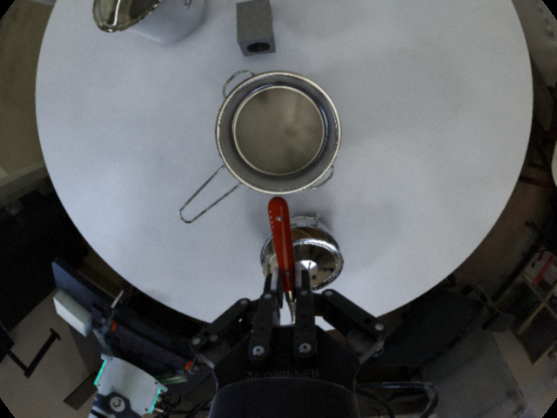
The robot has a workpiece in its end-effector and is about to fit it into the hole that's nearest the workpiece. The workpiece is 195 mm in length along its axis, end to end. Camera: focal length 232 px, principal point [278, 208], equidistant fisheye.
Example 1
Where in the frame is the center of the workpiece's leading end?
[276, 196]
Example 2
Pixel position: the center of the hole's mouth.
[258, 47]
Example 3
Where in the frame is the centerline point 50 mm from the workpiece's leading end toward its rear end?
[284, 252]
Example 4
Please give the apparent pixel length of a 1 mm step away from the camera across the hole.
0.6
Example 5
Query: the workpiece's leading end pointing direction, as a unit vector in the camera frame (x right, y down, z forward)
[-0.15, -0.97, -0.18]
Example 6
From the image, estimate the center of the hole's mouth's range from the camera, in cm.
23.7 cm
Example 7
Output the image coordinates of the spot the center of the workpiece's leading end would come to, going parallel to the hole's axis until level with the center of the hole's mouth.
[263, 45]
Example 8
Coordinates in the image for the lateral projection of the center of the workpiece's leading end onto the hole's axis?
[271, 196]
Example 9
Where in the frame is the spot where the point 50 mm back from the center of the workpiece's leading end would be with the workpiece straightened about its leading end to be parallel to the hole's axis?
[281, 254]
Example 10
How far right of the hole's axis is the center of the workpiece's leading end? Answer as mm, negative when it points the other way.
4
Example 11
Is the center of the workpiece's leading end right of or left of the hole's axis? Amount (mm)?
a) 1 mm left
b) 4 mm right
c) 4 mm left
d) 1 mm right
b
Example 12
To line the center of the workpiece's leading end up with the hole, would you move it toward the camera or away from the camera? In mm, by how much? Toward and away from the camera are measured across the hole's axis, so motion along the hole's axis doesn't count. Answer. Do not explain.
Away, 2 mm
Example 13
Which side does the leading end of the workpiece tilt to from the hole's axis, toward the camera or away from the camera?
Toward
